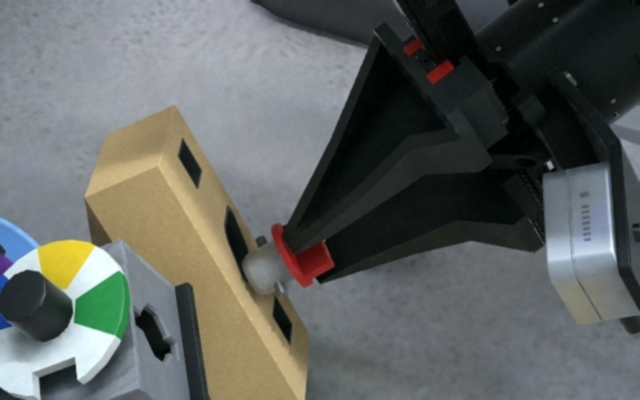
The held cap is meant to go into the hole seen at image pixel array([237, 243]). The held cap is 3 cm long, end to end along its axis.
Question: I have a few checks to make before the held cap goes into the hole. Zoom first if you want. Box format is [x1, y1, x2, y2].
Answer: [150, 140, 410, 400]
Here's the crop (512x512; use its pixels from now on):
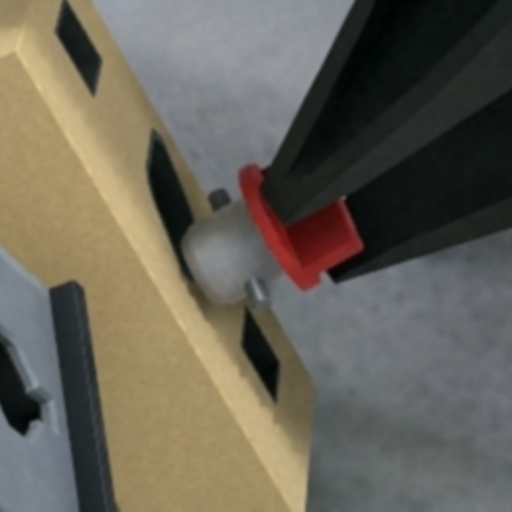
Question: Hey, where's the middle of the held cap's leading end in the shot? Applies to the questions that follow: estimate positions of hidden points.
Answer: [198, 271]
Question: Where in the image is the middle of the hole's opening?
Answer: [172, 204]
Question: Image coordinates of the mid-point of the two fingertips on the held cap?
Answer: [293, 230]
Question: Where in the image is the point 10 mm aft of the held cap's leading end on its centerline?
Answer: [244, 246]
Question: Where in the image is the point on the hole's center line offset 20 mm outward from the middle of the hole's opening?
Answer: [265, 166]
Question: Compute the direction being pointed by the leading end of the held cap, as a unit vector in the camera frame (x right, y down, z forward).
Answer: [-0.86, 0.48, 0.14]
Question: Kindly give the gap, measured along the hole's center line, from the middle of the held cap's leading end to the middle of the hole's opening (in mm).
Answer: 2
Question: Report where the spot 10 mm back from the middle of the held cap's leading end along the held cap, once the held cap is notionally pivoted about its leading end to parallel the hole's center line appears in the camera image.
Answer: [245, 252]
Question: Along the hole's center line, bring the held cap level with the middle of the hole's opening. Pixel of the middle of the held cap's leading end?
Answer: [189, 275]
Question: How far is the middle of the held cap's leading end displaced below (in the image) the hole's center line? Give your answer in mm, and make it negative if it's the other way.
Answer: 14
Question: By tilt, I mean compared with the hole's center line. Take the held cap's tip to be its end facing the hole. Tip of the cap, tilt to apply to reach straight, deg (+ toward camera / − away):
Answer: -5.8°
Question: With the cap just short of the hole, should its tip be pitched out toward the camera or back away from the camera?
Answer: Back away from the camera
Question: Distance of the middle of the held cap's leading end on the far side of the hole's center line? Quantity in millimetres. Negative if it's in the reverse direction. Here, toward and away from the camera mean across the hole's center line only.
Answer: -7
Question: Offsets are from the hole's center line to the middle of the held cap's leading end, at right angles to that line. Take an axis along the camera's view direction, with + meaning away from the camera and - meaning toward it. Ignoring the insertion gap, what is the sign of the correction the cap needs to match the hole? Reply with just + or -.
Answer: +
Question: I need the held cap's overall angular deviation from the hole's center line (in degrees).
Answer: 8.9
